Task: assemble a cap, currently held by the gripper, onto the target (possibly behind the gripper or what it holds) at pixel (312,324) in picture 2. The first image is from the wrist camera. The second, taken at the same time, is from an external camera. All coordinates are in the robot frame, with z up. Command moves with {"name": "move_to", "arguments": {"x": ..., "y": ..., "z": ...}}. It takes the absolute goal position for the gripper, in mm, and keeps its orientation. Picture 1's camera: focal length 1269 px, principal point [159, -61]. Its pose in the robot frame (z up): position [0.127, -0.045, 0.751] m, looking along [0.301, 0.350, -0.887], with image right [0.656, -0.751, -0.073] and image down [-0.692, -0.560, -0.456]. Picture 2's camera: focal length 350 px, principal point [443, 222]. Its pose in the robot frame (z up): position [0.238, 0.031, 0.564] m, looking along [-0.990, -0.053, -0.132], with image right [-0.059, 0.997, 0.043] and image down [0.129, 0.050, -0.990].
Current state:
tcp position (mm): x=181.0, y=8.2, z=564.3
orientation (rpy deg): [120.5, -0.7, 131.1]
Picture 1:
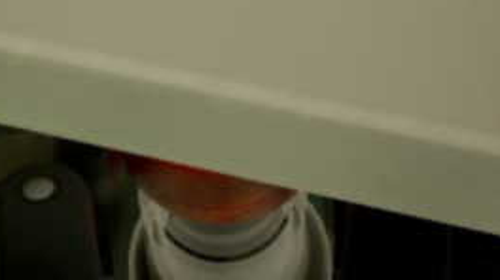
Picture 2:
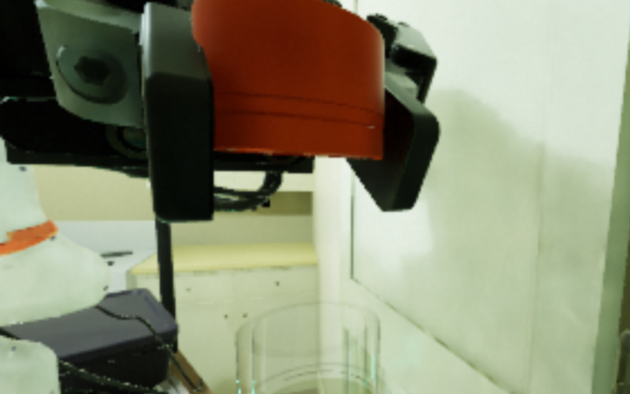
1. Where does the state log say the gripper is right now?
x=181.0, y=8.2, z=564.3

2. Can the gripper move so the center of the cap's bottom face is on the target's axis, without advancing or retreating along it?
{"name": "move_to", "arguments": {"x": 183.4, "y": 11.7, "z": 564.3}}

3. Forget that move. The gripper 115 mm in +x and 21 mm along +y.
{"name": "move_to", "arguments": {"x": 296.0, "y": 29.2, "z": 564.3}}
